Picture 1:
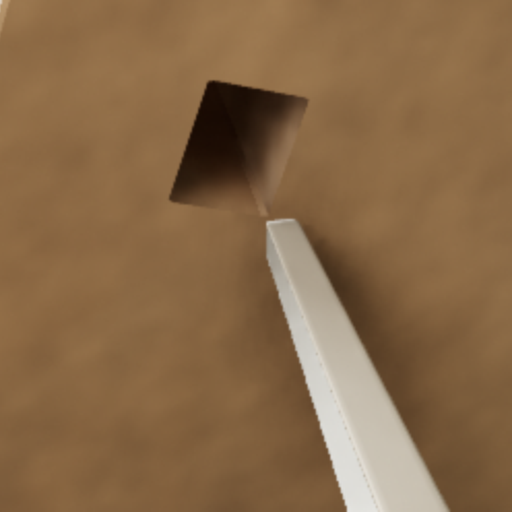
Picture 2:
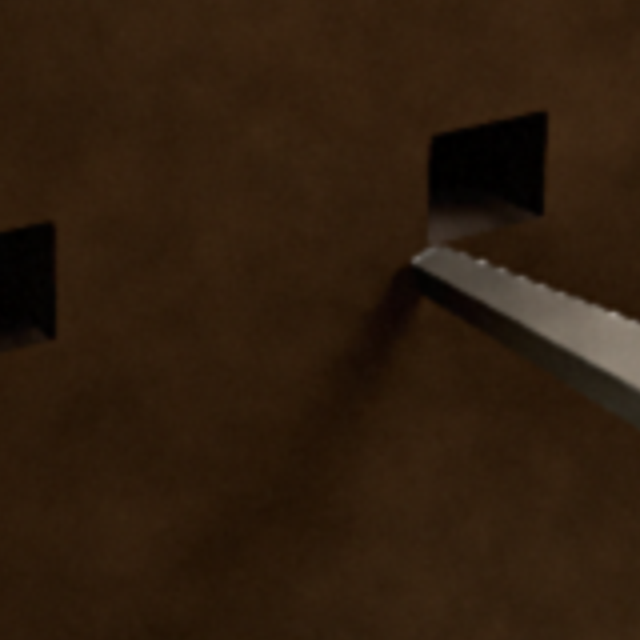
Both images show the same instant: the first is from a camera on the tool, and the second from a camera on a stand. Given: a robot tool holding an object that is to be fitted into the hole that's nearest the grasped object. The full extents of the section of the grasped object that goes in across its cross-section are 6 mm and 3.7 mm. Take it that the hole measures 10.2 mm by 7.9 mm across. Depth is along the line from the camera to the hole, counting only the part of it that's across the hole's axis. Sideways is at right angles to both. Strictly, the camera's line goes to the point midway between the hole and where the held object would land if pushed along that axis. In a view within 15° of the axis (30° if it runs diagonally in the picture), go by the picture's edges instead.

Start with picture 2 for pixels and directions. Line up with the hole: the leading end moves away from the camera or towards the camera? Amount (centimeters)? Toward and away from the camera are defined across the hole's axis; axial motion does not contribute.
Away, 0.24 cm
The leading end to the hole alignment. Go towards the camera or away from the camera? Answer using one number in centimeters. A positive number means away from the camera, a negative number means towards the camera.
0.24
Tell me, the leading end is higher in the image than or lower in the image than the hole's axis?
Lower
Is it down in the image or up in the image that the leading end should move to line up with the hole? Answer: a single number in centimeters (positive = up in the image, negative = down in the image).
0.73
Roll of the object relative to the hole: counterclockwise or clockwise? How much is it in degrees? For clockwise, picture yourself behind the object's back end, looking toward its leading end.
Counterclockwise, 17°
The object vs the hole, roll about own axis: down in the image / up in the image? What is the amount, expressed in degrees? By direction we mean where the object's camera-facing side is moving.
Down, 17°
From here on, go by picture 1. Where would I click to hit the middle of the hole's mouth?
(238, 150)
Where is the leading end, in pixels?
(280, 231)
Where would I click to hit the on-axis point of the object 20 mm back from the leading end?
(350, 404)
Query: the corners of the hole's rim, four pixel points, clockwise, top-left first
(208, 79), (309, 98), (267, 217), (167, 201)
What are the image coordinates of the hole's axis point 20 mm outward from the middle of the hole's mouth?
(302, 314)
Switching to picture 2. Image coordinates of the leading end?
(423, 266)
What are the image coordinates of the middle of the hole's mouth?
(488, 177)
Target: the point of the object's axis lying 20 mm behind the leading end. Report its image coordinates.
(623, 365)
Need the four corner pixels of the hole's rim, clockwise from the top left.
(430, 136), (547, 109), (543, 217), (427, 246)
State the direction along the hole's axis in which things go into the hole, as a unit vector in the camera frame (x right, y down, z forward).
[-0.57, -0.24, 0.79]
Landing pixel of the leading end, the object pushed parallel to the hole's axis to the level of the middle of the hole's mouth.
(418, 263)
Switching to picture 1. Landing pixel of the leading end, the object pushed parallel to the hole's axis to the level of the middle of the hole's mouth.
(278, 227)
